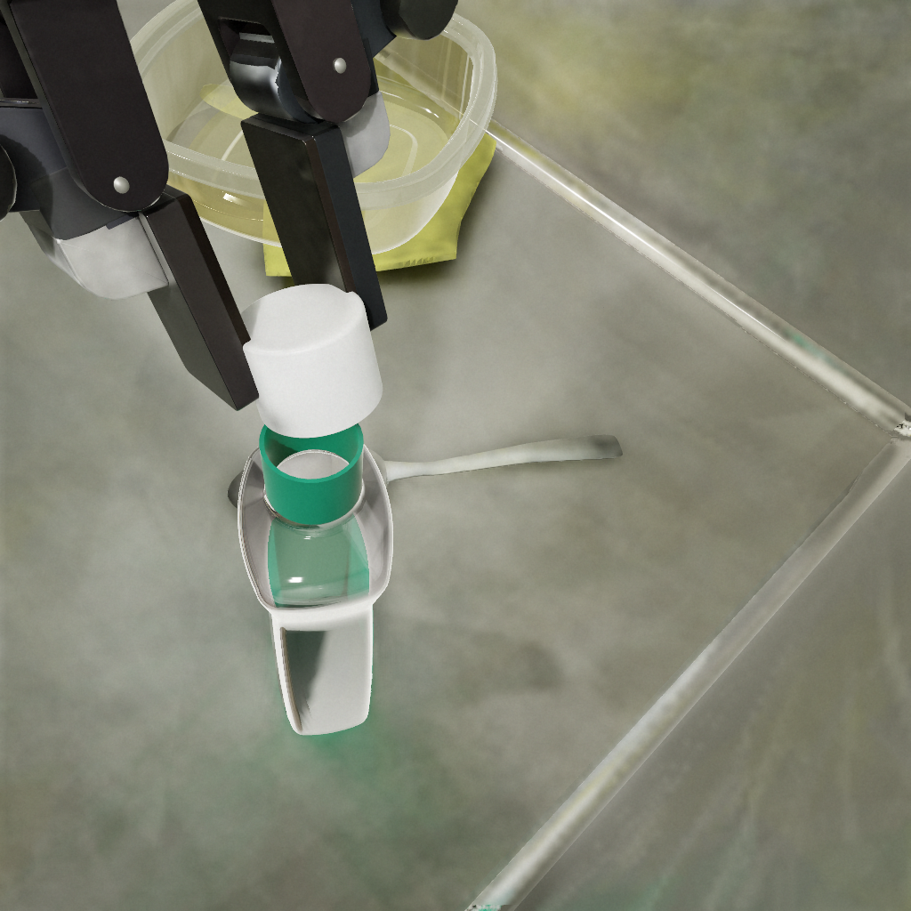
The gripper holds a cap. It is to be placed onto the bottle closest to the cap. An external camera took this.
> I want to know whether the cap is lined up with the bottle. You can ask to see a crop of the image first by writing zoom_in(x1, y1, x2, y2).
zoom_in(200, 270, 480, 550)
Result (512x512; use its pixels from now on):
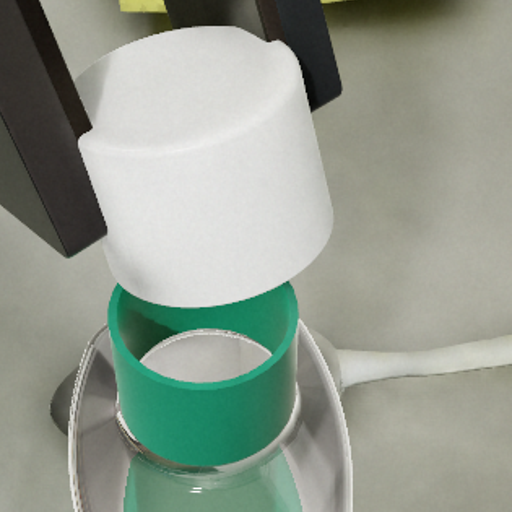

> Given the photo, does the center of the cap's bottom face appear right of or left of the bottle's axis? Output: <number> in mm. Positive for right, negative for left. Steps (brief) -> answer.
Lower end at (221, 235), bottle at (204, 311)
Gap along the axis ≈ 9.5 mm
Pushed straight on, it lands at (223, 292)
Its miss has a component of 20.4 px right
Scale that way ≈ 9.41 px/mm
Offset = 20.4 / 9.41 = 2.2 mm
=> 2.2

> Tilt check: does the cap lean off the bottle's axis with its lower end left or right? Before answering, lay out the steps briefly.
Lower end at (221, 235)
10 mm back along its center line: (198, 154)
If it were straight, that would be at (219, 169)
The difference has a component of 20.9 px left
At about 10.42 px/mm, that's 20.9 / 10.42 = 2.0 mm
Its upper end leans asin(2.0 / 10) = 12° that way, so its lower end points right
=> right

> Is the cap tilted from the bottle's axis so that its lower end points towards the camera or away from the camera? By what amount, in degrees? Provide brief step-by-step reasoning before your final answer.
Lower end at (221, 235)
10 mm back along its center line: (198, 154)
If it were straight, that would be at (219, 169)
The difference has a component of 18.7 px away from the camera
At about 7.53 px/mm, that's 18.7 / 7.53 = 2.5 mm
Its upper end leans asin(2.5 / 10) = 14° that way, so its lower end points towards the camera
=> 14° towards

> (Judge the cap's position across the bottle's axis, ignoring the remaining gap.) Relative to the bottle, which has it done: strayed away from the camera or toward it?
away

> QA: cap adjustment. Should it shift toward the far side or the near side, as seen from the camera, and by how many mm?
Near side, 2.6 mm
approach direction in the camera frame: [-0.13, 0.58, 0.80]
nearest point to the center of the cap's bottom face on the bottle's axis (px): (201, 255)
